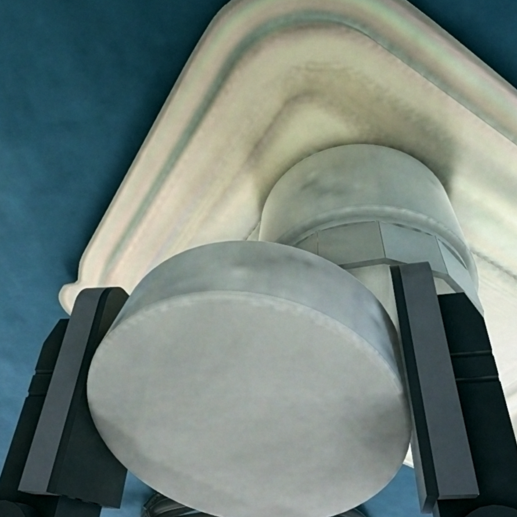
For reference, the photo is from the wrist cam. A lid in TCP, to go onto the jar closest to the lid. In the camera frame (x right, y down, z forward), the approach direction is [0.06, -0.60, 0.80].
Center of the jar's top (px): [368, 347]
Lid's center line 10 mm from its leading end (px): [249, 400]
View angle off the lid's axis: 44°
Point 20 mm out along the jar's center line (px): [379, 432]
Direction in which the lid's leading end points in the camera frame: [0.13, -0.50, 0.85]
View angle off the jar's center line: 49°
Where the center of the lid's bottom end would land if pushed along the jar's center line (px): [260, 324]
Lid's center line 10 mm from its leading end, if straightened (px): [253, 405]
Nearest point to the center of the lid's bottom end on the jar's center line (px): [373, 383]

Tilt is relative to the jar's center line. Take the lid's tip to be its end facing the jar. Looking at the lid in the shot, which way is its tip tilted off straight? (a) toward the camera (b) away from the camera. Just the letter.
b

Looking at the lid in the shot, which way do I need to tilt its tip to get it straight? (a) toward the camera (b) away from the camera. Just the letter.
a

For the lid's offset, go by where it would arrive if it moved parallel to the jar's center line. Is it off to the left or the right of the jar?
left

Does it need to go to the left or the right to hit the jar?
right

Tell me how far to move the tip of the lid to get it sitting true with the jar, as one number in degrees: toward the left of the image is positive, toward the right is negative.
4°

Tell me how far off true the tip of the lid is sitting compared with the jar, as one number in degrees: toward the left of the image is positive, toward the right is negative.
-4°

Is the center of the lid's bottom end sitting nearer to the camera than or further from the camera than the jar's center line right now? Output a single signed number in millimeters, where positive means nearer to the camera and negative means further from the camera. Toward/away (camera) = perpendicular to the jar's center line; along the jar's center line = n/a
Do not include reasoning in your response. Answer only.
7

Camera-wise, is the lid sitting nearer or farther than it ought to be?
nearer
